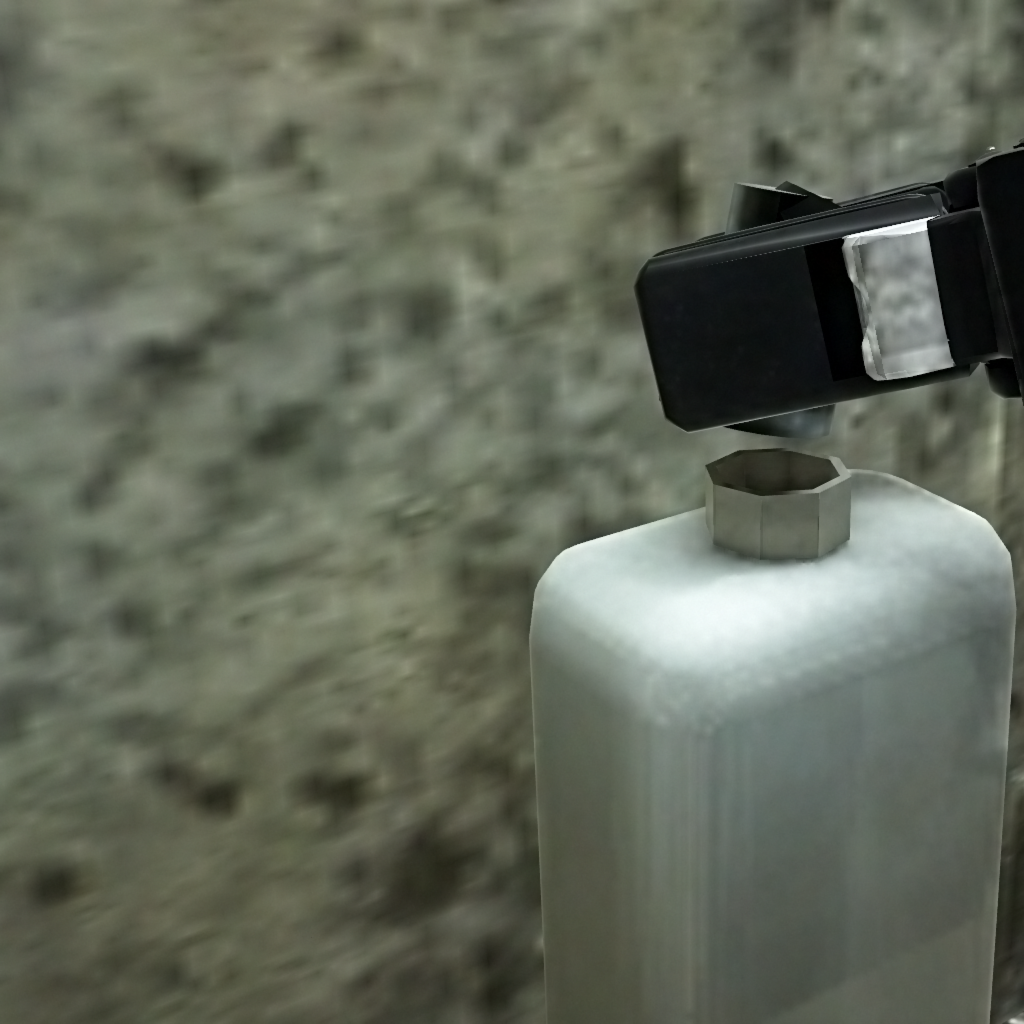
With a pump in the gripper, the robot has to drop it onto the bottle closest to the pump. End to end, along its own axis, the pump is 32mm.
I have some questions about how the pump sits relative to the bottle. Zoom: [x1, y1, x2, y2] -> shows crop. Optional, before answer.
[474, 110, 1024, 660]
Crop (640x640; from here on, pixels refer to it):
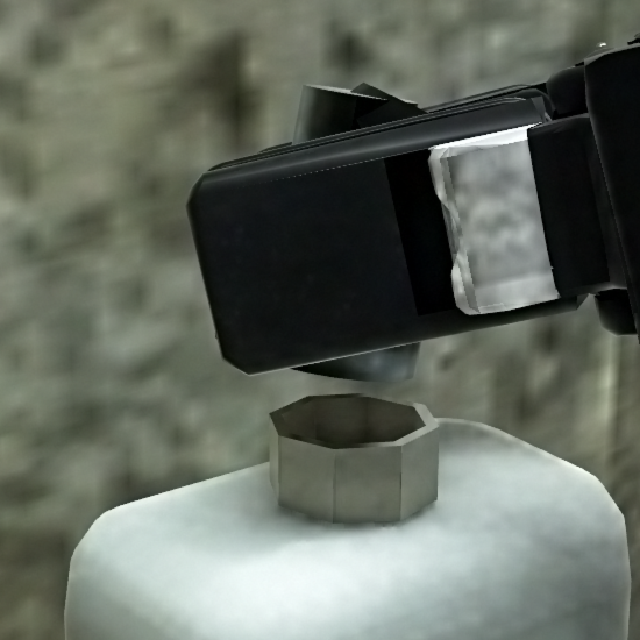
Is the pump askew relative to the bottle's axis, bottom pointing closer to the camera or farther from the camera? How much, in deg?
10 degrees closer
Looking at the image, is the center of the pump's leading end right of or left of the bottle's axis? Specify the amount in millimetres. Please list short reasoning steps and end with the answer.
Bottom at (312, 358), bottle at (352, 419)
Gap along the axis ≈ 7.6 mm
Pushed straight on, it lands at (312, 420)
Its miss has a component of 39.9 px left
Scale that way ≈ 8.69 px/mm
Offset = 39.9 / 8.69 = 4.6 mm
Answer: 4.6 mm left
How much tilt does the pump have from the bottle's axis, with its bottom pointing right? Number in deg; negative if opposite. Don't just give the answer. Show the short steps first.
Bottom at (312, 358)
30 mm back along its center line: (357, 95)
If it were straight, that would be at (313, 97)
The difference has a component of 44.3 px right
At about 9.11 px/mm, that's 44.3 / 9.11 = 4.9 mm
Its rear end leans asin(4.9 / 30) = 9° that way, so its bottom points left
Answer: -9
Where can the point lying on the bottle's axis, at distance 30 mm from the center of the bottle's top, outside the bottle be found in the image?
(355, 165)
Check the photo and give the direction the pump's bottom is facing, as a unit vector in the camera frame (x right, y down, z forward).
[-0.14, 0.97, 0.21]
